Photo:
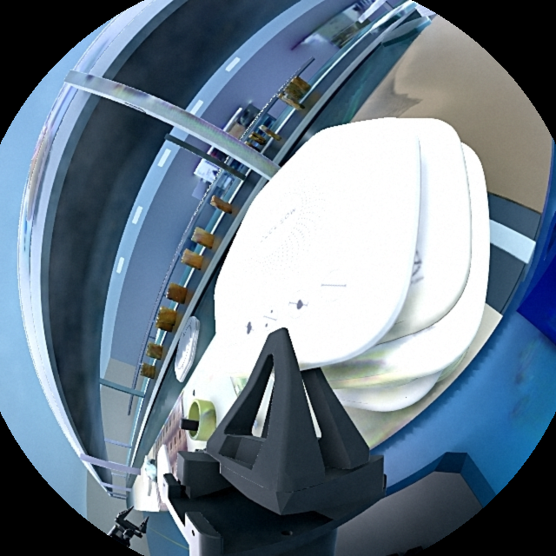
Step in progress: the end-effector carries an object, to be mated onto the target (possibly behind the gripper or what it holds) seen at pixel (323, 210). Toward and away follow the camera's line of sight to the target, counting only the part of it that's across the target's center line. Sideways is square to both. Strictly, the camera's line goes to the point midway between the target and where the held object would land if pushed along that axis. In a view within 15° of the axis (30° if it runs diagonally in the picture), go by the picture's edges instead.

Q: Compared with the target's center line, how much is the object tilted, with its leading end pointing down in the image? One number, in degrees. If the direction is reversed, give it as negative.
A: 0.3

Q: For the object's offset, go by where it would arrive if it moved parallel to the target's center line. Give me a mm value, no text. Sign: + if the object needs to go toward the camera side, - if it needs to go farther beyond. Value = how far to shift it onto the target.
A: 6.1

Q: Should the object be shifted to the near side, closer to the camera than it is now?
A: Yes

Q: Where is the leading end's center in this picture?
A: [286, 230]

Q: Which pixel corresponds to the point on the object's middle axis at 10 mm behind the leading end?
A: [277, 224]

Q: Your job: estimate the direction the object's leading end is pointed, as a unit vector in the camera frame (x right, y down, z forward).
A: [0.79, 0.39, 0.48]

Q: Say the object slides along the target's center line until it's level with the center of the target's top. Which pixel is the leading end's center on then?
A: [299, 238]

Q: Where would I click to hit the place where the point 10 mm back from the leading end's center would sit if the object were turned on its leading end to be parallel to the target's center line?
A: [277, 224]
